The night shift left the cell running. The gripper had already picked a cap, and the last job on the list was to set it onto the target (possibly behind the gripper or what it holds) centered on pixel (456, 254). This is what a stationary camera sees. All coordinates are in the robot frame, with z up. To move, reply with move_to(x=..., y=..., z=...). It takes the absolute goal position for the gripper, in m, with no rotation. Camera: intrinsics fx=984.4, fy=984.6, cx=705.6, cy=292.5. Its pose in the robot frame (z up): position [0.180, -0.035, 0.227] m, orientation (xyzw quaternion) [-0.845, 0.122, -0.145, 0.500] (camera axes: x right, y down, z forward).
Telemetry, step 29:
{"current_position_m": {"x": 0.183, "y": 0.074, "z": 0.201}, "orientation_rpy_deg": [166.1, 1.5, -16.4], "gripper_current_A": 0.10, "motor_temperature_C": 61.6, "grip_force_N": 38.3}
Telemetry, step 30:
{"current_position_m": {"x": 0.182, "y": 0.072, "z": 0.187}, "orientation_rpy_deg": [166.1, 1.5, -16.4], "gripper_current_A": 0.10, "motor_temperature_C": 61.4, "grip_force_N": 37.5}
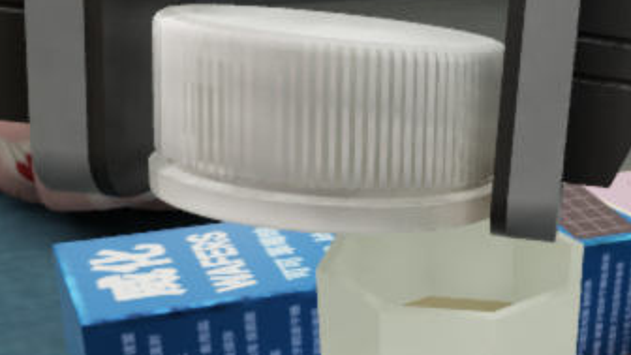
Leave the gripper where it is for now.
move_to(x=0.182, y=0.072, z=0.187)
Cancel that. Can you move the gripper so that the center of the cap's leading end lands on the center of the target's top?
move_to(x=0.194, y=0.069, z=0.180)
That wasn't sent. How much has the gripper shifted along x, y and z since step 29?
{"x": -0.001, "y": -0.002, "z": -0.014}
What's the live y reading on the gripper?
0.072 m
